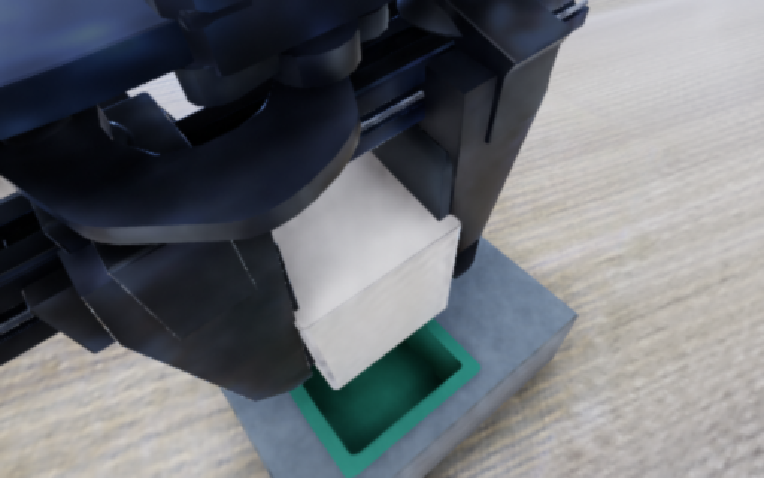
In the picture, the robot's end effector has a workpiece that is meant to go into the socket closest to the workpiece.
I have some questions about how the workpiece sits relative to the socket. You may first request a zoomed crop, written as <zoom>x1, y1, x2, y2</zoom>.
<zoom>130, 68, 540, 478</zoom>
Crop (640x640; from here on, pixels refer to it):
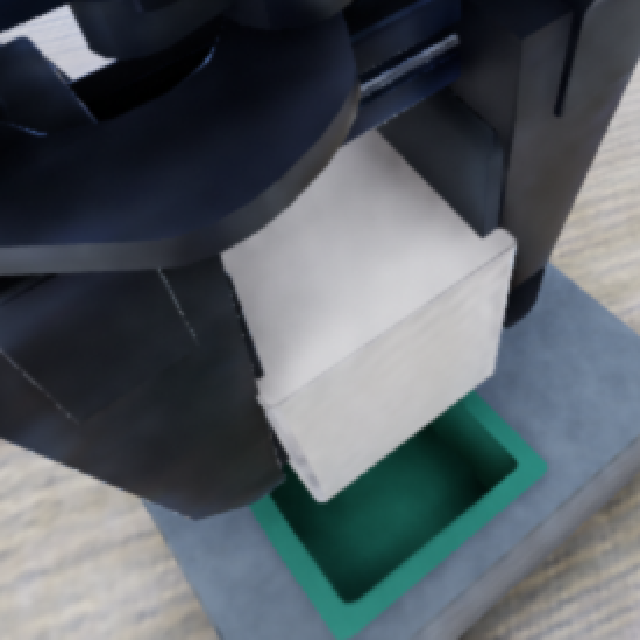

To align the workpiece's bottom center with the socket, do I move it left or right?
Right

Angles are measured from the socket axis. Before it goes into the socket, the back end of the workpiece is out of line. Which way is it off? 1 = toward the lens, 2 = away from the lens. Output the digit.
1

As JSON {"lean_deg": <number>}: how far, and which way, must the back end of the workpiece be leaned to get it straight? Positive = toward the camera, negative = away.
{"lean_deg": -5}

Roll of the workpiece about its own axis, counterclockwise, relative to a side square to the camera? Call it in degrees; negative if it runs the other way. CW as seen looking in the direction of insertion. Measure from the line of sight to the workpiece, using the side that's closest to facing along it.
27

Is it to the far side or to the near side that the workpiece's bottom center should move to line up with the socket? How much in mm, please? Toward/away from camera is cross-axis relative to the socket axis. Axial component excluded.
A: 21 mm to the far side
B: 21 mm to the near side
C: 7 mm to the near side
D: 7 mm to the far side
C

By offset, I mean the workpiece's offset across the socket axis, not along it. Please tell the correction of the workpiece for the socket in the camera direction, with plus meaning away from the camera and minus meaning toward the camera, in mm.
-7 mm
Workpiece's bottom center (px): x=347, y=358
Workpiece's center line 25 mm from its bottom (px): x=328, y=254
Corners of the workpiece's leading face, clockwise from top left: x=203, y=346, x=370, y=240, x=497, y=371, x=318, y=509
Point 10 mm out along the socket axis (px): x=370, y=420
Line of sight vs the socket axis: 25°
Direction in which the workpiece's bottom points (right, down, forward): [0.03, 0.57, 0.82]
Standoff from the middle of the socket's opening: 15 mm
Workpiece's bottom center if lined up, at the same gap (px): x=368, y=403
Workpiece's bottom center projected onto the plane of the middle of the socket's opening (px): x=354, y=409
